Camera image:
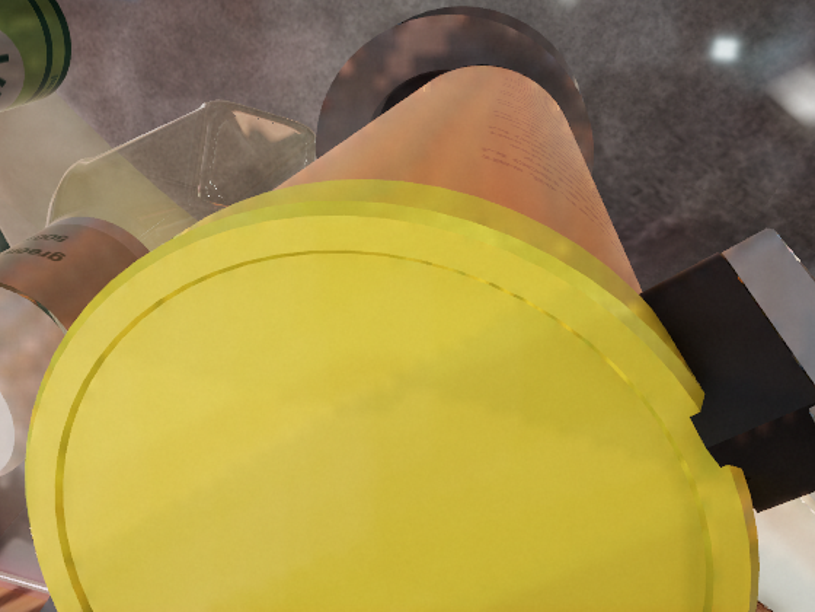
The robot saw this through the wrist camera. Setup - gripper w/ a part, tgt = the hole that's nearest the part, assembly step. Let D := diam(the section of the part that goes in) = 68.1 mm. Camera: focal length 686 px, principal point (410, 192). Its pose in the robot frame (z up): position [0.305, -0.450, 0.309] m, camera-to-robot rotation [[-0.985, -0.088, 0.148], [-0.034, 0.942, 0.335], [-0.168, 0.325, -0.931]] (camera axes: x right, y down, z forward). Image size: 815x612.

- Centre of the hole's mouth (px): (449, 158)
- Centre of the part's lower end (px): (480, 157)
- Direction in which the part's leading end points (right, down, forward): [0.16, -0.24, 0.96]
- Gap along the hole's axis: 17 mm
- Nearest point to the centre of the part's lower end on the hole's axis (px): (444, 171)
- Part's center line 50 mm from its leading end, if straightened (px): (469, 202)
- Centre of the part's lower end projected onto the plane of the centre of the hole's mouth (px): (484, 145)
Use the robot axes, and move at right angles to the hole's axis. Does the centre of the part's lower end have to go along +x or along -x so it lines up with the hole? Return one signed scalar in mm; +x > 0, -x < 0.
13
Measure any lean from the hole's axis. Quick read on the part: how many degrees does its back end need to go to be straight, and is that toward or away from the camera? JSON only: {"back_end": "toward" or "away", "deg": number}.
{"back_end": "away", "deg": 5}
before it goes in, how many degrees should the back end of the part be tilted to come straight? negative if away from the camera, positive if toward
-5°
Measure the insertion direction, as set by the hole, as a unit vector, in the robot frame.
[0.00, 0.00, -1.00]
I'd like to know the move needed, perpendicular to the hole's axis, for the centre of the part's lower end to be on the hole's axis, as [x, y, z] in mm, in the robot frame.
[13.3, 6.7, 0.0]
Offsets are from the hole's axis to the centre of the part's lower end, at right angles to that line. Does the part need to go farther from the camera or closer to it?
Farther from the camera, by 10 mm.
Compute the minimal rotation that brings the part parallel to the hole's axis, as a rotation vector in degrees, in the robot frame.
[-5, 1, 0]
